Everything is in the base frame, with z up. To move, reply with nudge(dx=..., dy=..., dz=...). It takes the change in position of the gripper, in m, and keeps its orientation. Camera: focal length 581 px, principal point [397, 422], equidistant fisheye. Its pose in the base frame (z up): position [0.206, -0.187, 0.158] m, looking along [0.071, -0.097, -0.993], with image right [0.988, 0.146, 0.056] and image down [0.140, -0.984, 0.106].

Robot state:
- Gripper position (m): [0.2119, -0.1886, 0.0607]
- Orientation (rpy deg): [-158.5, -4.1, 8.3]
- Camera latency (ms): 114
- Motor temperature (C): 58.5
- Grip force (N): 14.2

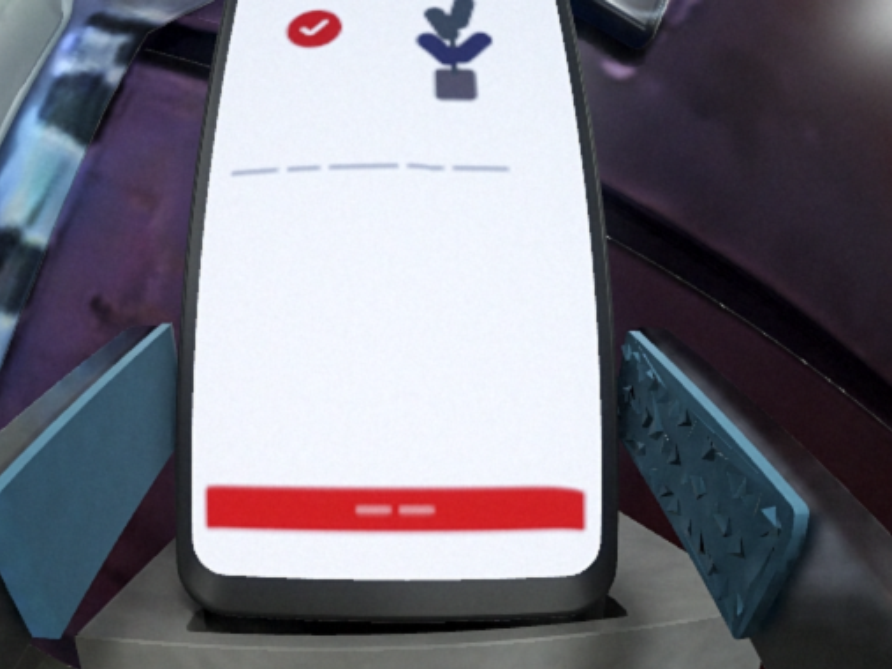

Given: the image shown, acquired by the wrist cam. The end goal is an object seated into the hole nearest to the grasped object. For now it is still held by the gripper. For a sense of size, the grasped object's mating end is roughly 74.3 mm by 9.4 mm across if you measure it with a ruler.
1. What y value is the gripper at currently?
-0.1886 m

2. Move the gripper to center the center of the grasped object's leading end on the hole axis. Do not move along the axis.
nudge(dx=0.0027, dy=0.0004, dz=-0.0015)

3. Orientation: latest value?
[-158.5, -4.1, 8.3]
